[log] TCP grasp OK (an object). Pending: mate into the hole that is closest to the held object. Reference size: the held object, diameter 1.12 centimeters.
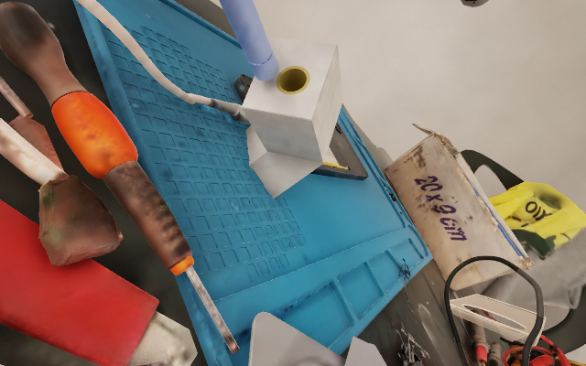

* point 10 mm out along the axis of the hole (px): (288,64)
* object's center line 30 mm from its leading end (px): (242,14)
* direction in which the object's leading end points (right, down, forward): [0.22, 0.35, 0.91]
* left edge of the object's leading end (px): (255,77)
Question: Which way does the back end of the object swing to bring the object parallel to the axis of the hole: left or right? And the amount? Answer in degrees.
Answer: right, 1 degree
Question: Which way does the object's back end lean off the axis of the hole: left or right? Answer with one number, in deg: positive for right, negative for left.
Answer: -1
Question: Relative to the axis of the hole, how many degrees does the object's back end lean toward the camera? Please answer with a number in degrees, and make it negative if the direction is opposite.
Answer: -1
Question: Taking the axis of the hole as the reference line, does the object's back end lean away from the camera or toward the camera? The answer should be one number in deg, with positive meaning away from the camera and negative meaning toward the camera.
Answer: +1
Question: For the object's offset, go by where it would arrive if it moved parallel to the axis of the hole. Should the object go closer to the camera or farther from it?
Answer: Closer
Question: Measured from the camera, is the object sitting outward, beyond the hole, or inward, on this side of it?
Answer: Outward
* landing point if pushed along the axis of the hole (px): (270,78)
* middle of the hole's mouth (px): (292,80)
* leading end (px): (267,72)
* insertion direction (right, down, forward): [0.19, 0.35, 0.92]
